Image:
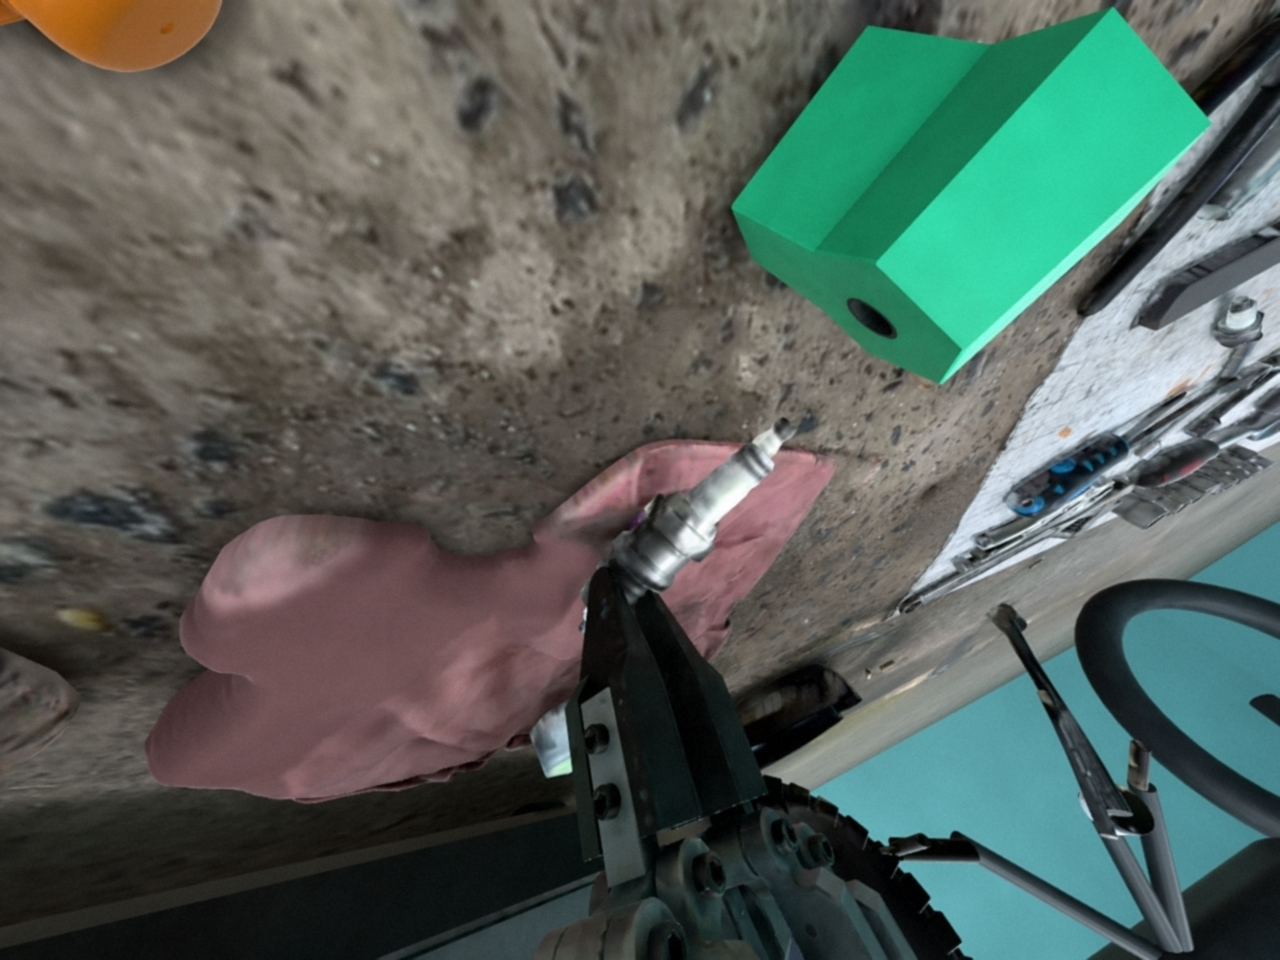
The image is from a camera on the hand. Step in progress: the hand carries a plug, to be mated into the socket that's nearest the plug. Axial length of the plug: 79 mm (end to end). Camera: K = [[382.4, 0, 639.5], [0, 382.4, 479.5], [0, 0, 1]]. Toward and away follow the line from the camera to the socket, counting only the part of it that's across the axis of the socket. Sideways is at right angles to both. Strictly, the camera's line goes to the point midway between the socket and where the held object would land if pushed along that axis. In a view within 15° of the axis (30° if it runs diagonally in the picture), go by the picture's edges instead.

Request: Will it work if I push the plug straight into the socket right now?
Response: Not yet. Tilt the plug's tail end 11° away from the camera, pivoting on its leading end. Move the plug 3.9 mm left and 6.2 mm away from the camera. Then slide it straight in.

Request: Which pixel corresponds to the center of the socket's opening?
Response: [871, 318]

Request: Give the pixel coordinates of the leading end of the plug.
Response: [788, 423]

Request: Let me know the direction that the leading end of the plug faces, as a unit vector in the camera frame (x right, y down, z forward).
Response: [0.69, -0.71, -0.12]

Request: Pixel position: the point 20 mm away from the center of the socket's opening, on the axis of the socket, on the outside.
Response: [813, 378]

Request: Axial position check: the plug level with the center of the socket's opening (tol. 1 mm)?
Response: No

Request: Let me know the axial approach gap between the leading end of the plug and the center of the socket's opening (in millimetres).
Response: 33.4 mm

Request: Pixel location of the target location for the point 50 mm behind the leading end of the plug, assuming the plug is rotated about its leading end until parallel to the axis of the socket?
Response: [669, 543]

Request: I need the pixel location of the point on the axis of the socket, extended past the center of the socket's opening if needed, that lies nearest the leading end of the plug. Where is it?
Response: [777, 415]

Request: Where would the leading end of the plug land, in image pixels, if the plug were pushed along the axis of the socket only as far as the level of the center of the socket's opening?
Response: [889, 321]
